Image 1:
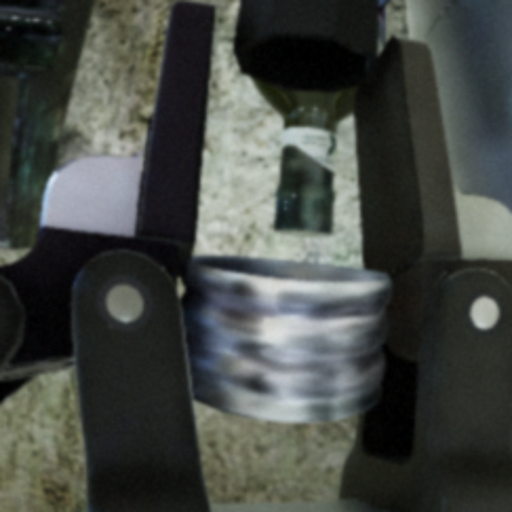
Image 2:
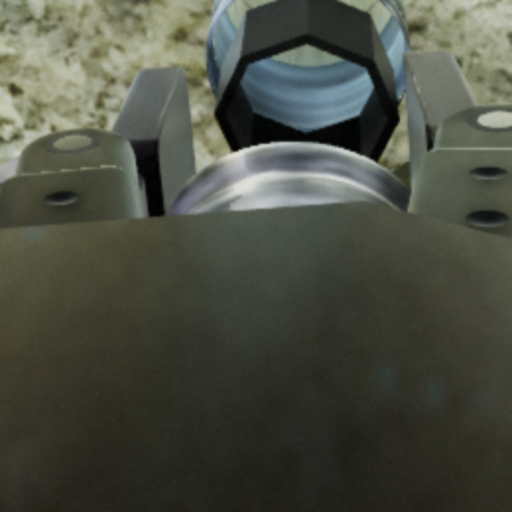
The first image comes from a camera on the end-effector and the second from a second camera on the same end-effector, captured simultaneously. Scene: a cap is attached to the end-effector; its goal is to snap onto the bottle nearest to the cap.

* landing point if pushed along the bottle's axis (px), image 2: [299, 105]
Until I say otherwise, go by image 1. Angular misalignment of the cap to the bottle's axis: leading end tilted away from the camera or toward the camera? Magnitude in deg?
toward, 8°
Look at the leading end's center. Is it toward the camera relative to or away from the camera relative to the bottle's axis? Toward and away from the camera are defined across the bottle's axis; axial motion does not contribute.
toward
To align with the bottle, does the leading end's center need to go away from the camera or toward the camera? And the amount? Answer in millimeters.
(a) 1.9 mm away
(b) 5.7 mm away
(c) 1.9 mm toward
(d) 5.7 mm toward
a
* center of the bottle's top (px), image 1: [306, 65]
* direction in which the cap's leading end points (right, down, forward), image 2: [0.09, -0.48, 0.87]
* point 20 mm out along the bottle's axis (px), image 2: [304, 199]
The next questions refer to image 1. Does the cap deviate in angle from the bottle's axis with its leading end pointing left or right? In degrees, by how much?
right, 1°
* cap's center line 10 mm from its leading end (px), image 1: [281, 335]
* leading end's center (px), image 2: [295, 246]
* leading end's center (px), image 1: [287, 268]
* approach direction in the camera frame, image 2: [0.13, -0.36, 0.92]
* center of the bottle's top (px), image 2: [306, 117]
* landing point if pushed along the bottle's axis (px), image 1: [304, 61]
